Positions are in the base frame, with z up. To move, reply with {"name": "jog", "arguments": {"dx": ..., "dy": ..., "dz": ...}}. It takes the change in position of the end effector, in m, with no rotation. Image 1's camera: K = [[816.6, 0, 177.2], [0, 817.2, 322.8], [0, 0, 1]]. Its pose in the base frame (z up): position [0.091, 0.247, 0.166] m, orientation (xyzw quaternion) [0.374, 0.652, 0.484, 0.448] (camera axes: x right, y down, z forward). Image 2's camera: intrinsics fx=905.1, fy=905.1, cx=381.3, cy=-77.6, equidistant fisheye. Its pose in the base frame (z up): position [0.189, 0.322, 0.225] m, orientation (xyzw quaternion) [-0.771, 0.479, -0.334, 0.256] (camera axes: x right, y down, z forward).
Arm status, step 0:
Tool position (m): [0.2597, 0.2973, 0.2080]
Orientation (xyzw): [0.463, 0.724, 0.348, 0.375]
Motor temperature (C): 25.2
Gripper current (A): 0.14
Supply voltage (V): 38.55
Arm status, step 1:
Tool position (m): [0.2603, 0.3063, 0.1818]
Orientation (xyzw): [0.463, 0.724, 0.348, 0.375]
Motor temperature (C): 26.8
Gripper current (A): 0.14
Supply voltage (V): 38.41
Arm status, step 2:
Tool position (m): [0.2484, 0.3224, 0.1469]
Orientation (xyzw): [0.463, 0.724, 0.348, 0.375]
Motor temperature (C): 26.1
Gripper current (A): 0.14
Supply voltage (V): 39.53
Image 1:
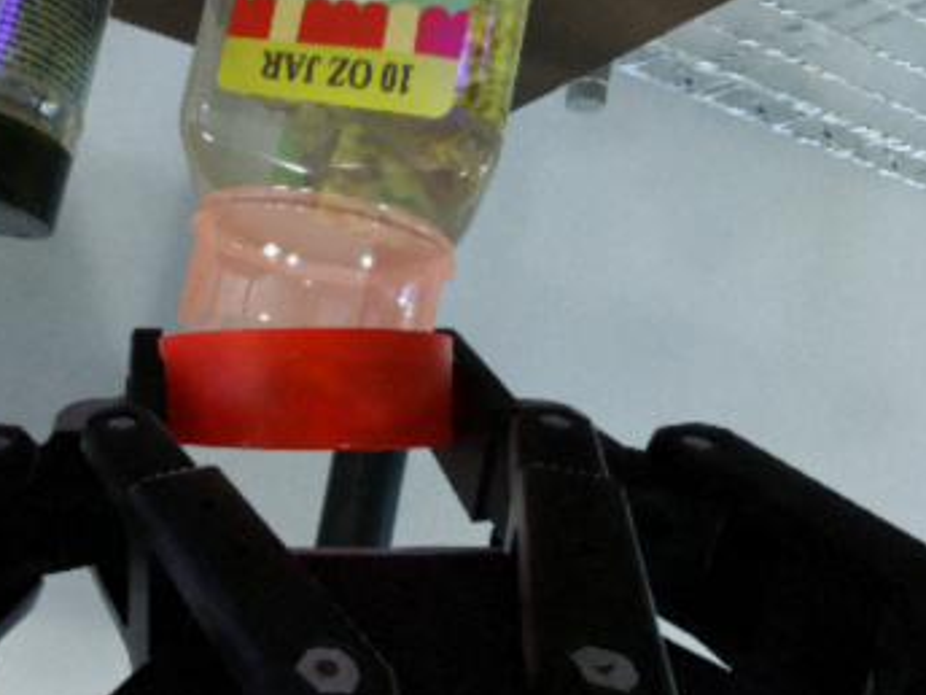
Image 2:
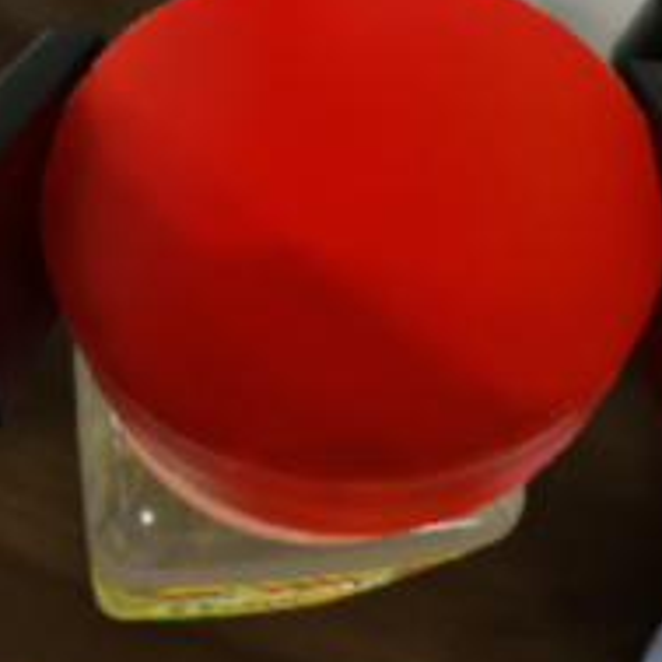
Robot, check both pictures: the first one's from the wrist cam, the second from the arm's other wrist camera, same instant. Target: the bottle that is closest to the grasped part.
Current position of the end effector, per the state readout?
[0.2484, 0.3224, 0.1469]
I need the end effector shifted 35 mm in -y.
{"name": "jog", "arguments": {"dx": 0.0000, "dy": -0.0350, "dz": 0.0000}}
